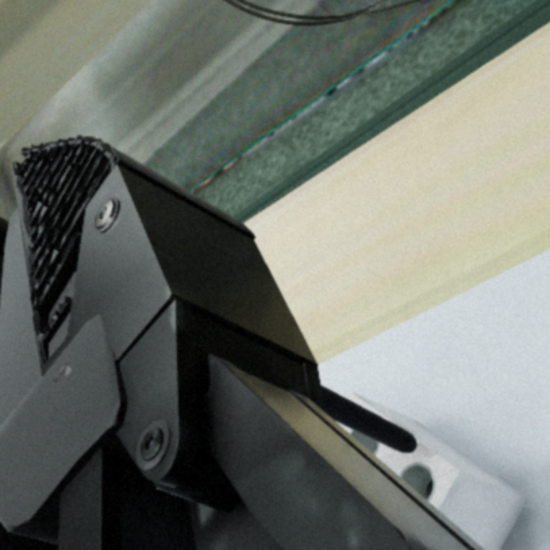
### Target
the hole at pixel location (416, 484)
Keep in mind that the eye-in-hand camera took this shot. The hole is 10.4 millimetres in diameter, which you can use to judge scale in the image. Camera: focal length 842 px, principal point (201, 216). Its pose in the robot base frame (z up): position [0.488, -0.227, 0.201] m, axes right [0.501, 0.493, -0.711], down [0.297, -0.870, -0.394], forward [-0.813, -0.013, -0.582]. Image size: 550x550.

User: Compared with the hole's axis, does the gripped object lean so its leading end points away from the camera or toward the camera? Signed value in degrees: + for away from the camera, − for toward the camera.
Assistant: -9
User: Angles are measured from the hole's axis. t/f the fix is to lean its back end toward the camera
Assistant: true
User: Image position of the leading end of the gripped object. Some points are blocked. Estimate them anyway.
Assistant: (413, 446)
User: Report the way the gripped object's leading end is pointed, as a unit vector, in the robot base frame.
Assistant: [0.17, -0.02, -0.99]
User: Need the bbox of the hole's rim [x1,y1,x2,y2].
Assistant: [399, 465, 433, 504]
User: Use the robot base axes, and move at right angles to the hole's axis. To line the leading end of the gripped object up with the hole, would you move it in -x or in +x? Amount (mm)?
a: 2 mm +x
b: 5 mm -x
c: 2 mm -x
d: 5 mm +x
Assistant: d
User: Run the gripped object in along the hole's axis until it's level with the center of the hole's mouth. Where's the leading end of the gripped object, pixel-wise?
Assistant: (419, 448)
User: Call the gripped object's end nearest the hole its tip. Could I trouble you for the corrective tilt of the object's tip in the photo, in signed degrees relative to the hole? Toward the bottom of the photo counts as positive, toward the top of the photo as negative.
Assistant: -4°
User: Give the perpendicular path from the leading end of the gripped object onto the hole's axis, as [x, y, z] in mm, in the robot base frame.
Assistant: [4.7, -8.4, 0.0]
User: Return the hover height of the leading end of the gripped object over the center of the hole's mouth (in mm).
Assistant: 3 mm
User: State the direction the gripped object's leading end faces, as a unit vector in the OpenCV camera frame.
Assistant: [0.77, 0.46, 0.44]
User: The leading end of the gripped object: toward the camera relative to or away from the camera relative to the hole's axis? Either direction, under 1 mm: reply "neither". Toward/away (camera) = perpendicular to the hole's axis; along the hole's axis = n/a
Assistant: away
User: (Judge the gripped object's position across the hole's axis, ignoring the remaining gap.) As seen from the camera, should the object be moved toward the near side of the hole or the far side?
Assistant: near
